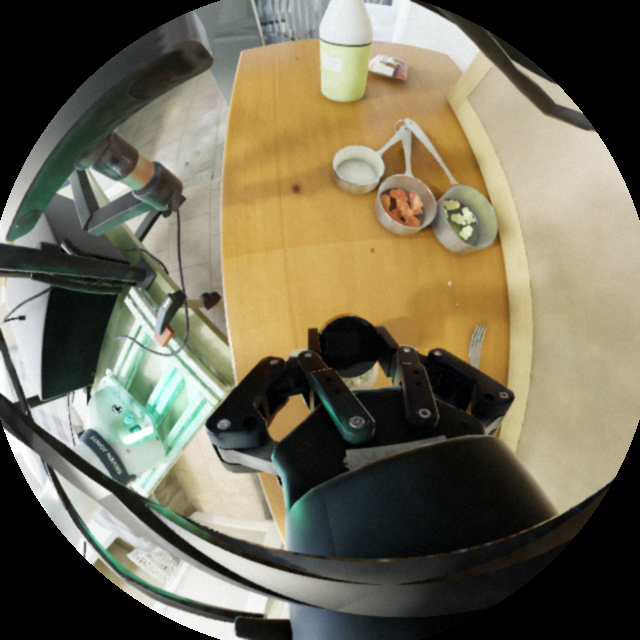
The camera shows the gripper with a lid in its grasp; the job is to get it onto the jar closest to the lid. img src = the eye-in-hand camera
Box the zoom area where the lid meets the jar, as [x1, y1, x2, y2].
[250, 240, 430, 420]
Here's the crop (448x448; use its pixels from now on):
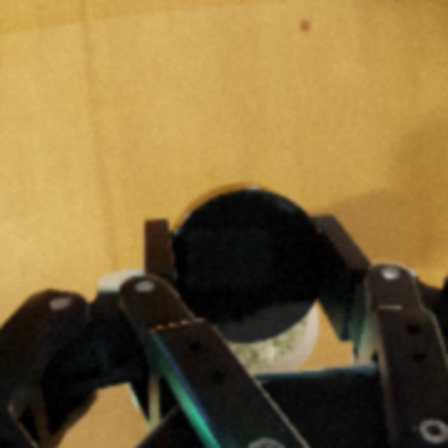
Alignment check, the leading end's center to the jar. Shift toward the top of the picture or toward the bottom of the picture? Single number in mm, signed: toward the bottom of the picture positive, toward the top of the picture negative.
23.6
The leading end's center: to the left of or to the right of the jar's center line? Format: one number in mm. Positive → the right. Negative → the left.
-6.2
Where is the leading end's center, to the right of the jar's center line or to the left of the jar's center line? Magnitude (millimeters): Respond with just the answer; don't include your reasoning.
Left, 6.2 mm
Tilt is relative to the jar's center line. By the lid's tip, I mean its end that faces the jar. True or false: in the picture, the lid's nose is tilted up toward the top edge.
True
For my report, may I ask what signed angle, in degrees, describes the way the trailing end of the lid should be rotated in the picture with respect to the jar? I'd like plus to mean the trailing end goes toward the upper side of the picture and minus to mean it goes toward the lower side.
+7.6°
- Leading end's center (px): (241, 257)
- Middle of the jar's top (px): (253, 318)
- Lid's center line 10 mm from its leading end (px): (247, 267)
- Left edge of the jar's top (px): (198, 318)
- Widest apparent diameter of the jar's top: 110 px
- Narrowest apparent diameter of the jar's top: 104 px
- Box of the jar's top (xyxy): [199, 265, 307, 369]
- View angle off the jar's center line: 16.0°
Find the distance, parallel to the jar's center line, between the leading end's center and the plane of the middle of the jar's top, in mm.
Can't tell exactly at this size: roughly 4 to 25 mm. A closer look would settle it.
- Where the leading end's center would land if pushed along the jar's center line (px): (236, 249)
